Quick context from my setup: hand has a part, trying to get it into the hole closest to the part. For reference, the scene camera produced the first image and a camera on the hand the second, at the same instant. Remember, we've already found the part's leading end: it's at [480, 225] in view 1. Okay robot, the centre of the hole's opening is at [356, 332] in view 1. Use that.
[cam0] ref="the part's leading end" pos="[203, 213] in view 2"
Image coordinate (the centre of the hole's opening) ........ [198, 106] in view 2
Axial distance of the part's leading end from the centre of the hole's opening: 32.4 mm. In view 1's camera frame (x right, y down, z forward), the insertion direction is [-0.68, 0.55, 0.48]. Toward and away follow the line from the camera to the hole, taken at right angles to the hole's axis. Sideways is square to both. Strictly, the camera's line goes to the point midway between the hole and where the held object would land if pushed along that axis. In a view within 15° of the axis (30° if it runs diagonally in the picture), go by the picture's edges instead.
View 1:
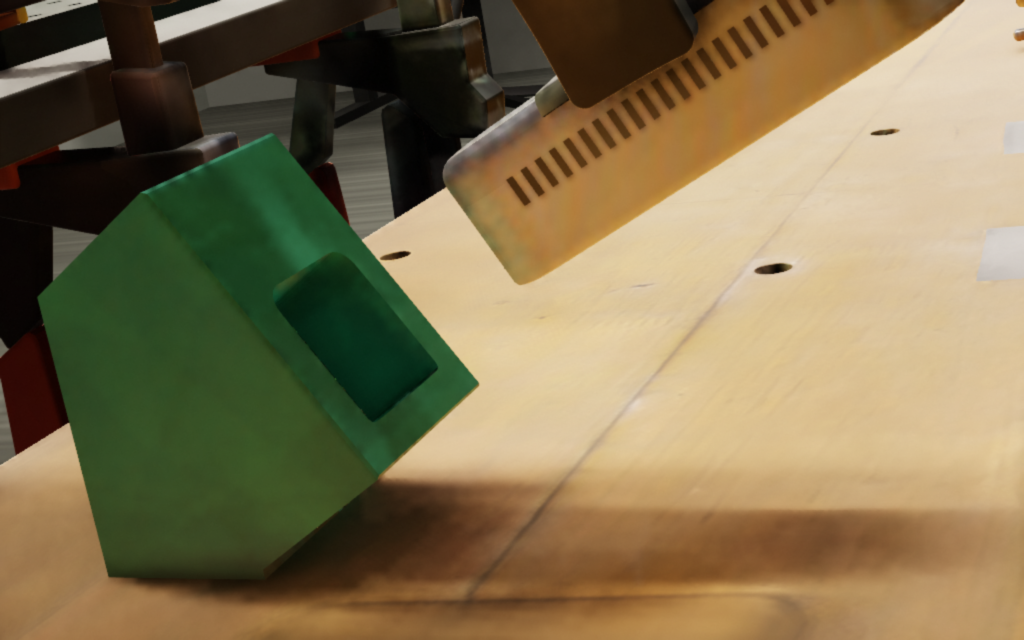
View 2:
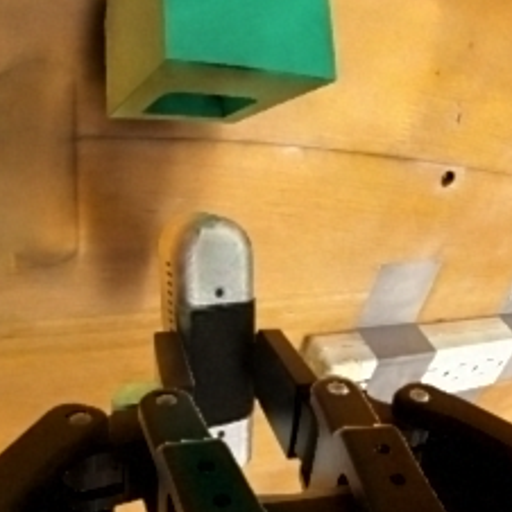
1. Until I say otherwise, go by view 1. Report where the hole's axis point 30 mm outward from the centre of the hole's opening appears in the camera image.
[470, 234]
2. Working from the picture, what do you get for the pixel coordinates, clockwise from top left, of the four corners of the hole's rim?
[264, 292], [340, 245], [440, 368], [373, 425]
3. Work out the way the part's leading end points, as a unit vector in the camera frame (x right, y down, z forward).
[-0.77, 0.49, 0.41]
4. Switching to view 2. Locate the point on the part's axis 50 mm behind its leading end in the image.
[208, 372]
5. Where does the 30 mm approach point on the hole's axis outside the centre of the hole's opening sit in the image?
[200, 205]
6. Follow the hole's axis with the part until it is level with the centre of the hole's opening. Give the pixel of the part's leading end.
[200, 106]
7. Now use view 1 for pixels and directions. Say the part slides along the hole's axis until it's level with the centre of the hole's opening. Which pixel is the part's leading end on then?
[357, 330]
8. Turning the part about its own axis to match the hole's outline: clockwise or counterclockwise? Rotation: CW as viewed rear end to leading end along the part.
clockwise
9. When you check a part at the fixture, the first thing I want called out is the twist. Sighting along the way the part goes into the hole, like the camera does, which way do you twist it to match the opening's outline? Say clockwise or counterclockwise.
clockwise
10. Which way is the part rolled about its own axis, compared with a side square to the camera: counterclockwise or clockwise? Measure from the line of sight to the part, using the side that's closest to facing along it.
counterclockwise
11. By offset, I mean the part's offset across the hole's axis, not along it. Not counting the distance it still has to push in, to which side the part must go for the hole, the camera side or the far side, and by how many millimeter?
To the camera side, 0.6 mm.
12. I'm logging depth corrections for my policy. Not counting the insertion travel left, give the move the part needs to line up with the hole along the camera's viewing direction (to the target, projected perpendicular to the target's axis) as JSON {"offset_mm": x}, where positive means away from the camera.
{"offset_mm": -0.6}
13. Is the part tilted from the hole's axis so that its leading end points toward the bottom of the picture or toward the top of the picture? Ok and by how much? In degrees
up, 6°
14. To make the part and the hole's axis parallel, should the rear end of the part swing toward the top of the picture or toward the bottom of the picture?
up
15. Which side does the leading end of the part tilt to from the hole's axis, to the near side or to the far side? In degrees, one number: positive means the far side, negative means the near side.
-4
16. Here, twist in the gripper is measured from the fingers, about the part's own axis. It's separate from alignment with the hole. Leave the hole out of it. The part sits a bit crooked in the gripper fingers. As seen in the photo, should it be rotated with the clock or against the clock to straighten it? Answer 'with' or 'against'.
against
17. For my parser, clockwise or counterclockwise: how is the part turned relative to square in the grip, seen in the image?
clockwise
